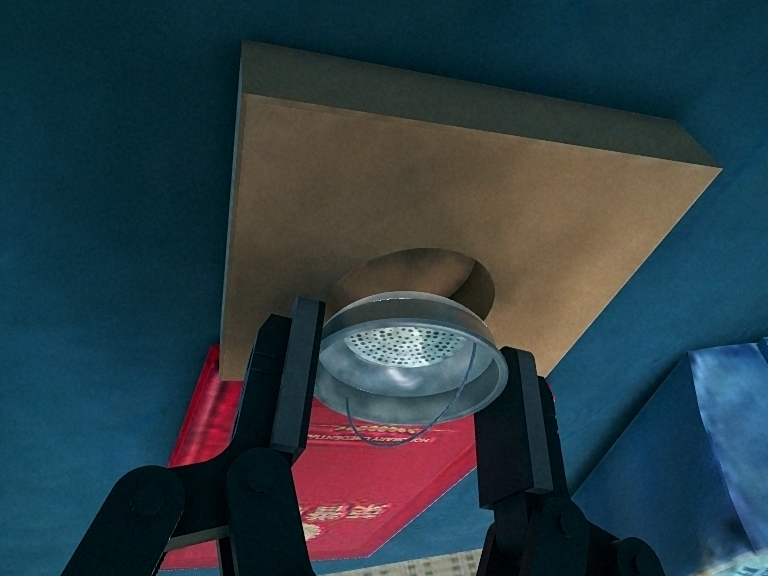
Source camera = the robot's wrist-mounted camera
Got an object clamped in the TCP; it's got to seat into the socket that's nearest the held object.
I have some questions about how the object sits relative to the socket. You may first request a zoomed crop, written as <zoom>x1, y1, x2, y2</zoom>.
<zoom>190, 80, 600, 490</zoom>
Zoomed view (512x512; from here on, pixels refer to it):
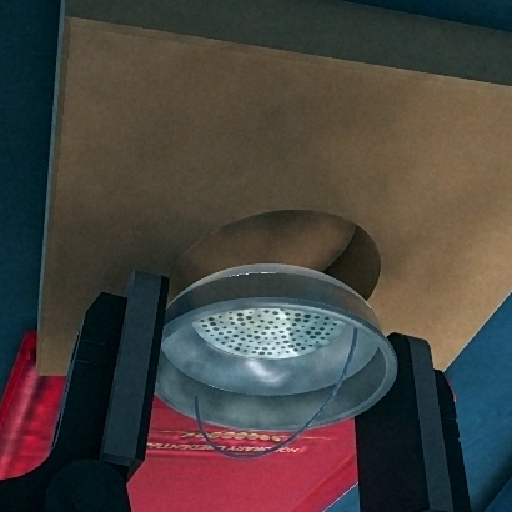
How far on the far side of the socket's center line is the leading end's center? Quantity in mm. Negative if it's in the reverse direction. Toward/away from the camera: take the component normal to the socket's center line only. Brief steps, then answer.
Leading end at [268, 316], socket at [272, 290]
Gap along the axis ≈ 10.8 mm
Pushed straight in, it lands at [259, 278]
Its miss has a component of 14.9 px towards the camera
Scale that way ≈ 2.67 px/mm
Offset = 14.9 / 2.67 = 5.6 mm
Answer: -5.6
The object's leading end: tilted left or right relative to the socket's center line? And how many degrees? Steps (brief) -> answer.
Leading end at [268, 316]
30 mm back along its center line: [268, 446]
If it were straight, that would be at [299, 442]
The difference has a component of 31.2 px left
At about 5.31 px/mm, that's 31.2 / 5.31 = 5.9 mm
Its rear end leans asin(5.9 / 30) = 11° that way, so its leading end points right
Answer: right, 11°
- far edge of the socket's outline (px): [286, 348]
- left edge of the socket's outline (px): [164, 317]
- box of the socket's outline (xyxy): [161, 209, 380, 354]
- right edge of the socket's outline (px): [380, 263]
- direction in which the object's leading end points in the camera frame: [0.02, -0.77, 0.64]
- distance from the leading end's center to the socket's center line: 6.0 mm
